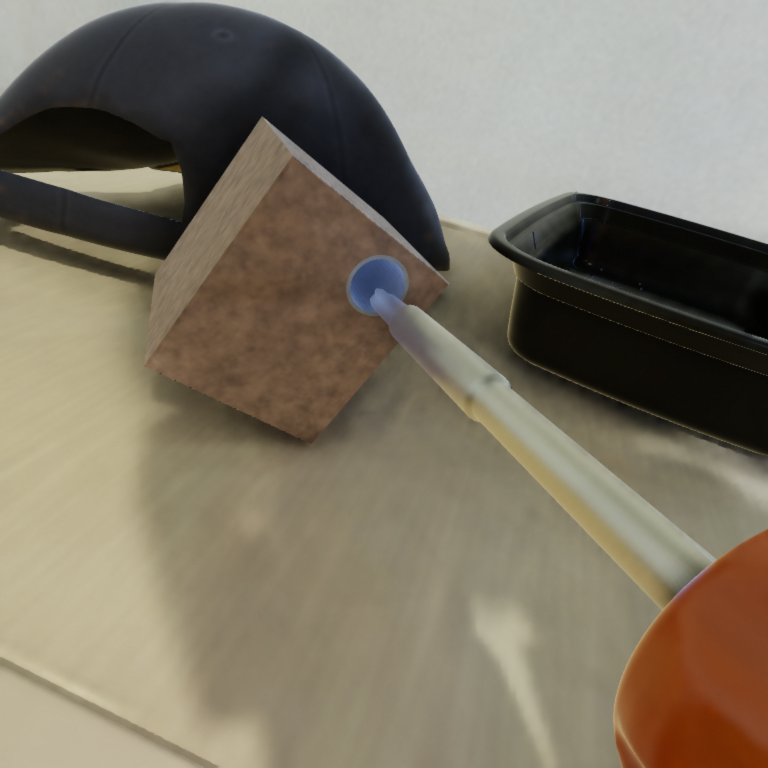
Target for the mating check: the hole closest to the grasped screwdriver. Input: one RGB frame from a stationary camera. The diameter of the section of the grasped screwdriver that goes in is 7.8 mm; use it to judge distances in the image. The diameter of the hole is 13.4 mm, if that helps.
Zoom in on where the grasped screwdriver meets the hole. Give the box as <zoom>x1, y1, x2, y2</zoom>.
<zoom>290, 230, 450, 390</zoom>
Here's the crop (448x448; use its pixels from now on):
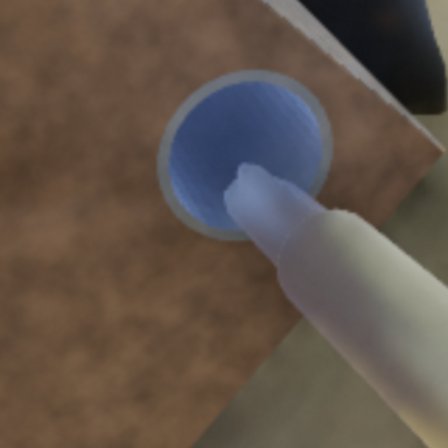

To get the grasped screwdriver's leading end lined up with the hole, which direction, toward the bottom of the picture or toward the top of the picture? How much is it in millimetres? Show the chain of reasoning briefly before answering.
Leading end at (240, 179), hole at (246, 158)
Gap along the axis ≈ 0.7 mm
Pushed straight in, it lands at (237, 176)
Its miss has a component of 17.4 px toward the bottom of the picture
Scale that way ≈ 11.0 px/mm
Offset = 17.4 / 11.0 = 1.6 mm
Answer: Up, 1.6 mm

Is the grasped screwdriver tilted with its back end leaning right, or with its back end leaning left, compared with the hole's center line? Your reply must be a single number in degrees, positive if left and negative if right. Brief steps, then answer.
Leading end at (240, 179)
30 mm back along its center line: (369, 299)
If it were straight, that would be at (361, 356)
The difference has a component of 7.1 px right
At about 14.05 px/mm, that's 7.1 / 14.05 = 0.5 mm
Its back end leans asin(0.5 / 30) = 1° that way, so its leading end points left
Answer: -1

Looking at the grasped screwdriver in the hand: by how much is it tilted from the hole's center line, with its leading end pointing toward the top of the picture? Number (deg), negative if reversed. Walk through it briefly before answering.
Leading end at (240, 179)
30 mm back along its center line: (369, 299)
If it were straight, that would be at (361, 356)
The difference has a component of 53.8 px toward the top of the picture
At about 12.81 px/mm, that's 53.8 / 12.81 = 4.2 mm
Its back end leans asin(4.2 / 30) = 8° that way, so its leading end points toward the bottom of the picture
Answer: -8
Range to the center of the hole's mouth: 13.0 cm
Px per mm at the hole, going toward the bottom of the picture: 11.1
